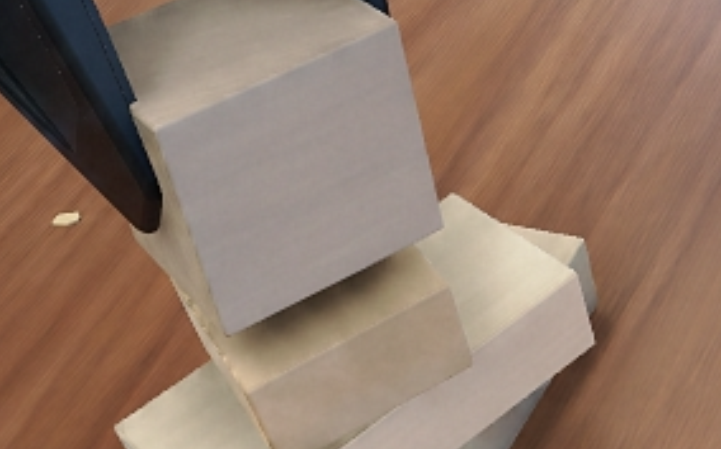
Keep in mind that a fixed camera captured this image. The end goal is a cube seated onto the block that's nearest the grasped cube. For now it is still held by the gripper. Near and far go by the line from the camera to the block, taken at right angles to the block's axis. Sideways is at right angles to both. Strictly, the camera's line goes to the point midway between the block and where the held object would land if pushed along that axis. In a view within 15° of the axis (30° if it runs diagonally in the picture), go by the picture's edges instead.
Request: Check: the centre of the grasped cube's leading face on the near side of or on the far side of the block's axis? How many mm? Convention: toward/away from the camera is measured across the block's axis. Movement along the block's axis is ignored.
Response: 0 mm
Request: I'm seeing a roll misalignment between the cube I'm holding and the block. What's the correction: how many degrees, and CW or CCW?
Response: 5° CW
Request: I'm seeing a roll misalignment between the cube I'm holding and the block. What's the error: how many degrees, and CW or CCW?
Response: 5° CCW
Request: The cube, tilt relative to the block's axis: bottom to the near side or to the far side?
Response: Near side
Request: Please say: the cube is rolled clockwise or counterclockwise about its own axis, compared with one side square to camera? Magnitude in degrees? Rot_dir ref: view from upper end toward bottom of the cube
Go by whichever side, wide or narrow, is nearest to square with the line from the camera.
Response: 17° counterclockwise
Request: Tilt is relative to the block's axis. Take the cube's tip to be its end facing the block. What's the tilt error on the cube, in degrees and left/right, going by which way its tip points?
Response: 4° left
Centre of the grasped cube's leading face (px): [287, 236]
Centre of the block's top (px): [302, 275]
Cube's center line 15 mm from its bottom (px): [254, 132]
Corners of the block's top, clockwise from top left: [162, 267], [354, 170], [452, 283], [243, 393]
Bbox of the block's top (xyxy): [162, 170, 452, 393]
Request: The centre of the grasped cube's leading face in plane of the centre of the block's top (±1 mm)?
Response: No
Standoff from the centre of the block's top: 7 mm
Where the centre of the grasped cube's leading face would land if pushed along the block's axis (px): [304, 276]
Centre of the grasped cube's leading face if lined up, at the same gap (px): [286, 234]
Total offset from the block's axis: 0 mm
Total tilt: 7°
